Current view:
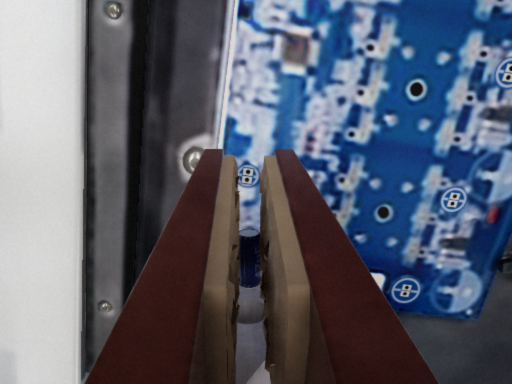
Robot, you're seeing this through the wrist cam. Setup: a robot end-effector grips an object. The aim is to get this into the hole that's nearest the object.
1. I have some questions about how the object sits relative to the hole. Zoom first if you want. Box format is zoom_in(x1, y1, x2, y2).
zoom_in(140, 204, 320, 384)
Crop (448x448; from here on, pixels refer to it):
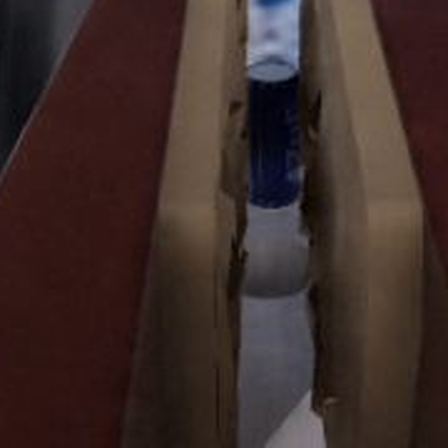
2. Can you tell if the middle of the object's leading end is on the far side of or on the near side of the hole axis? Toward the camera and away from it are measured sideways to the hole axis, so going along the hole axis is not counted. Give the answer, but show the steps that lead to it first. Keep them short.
Leading end at (271, 197), hole at (268, 266)
Gap along the axis ≈ 9.6 mm
Pushed straight in, it lands at (270, 297)
Its miss has a component of 31.3 px to the near side
Scale that way ≈ 7.36 px/mm
Offset = 31.3 / 7.36 = 4.3 mm
Answer: near side
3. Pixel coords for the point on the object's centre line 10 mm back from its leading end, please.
(270, 82)
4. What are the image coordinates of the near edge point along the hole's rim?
(268, 299)
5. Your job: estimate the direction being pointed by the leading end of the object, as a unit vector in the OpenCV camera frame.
[0.00, 0.96, 0.28]
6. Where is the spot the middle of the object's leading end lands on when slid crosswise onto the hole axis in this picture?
(269, 170)
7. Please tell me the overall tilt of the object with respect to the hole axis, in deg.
2 deg
